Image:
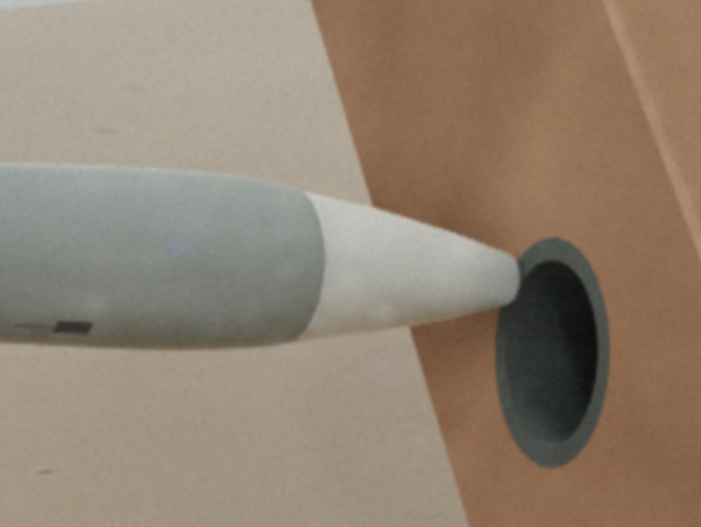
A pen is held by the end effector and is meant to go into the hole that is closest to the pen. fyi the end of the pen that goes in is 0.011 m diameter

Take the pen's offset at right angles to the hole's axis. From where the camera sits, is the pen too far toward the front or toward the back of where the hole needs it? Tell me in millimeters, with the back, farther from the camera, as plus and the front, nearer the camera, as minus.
+5.2 mm
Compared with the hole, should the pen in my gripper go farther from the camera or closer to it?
It should go closer to the camera.
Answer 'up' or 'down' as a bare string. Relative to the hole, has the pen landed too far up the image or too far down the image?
up
